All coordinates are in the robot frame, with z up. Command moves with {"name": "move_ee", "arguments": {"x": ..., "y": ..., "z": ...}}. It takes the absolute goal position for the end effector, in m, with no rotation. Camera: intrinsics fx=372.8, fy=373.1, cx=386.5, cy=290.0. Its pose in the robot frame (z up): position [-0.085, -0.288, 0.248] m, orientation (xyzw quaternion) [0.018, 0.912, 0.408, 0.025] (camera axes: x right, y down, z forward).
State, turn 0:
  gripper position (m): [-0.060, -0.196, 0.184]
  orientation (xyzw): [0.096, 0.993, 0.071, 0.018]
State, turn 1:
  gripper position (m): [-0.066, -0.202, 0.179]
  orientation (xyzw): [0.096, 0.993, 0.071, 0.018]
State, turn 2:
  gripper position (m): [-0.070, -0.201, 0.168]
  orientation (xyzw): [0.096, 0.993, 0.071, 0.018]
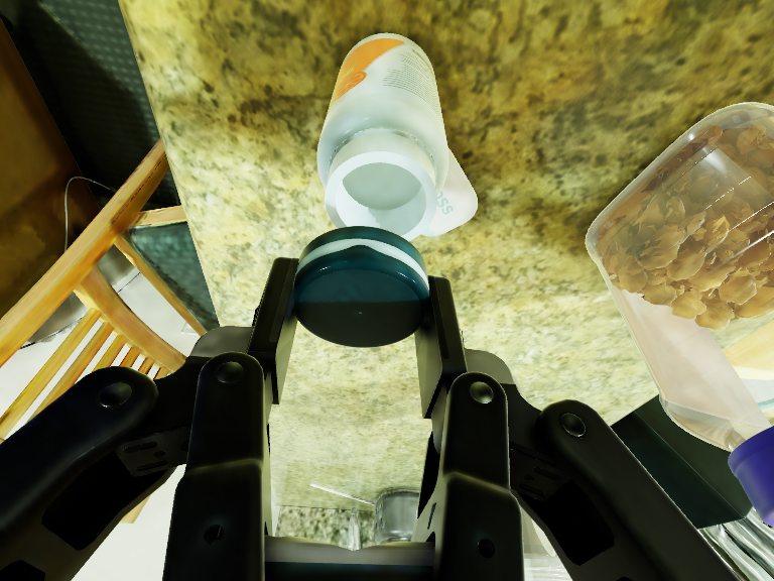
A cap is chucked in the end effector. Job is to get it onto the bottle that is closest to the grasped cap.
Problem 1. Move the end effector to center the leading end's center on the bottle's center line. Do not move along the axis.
{"name": "move_ee", "arguments": {"x": -0.075, "y": -0.210, "z": 0.168}}
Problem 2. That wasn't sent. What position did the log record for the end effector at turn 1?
[-0.066, -0.202, 0.179]
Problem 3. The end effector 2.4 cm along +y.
{"name": "move_ee", "arguments": {"x": -0.070, "y": -0.177, "z": 0.168}}
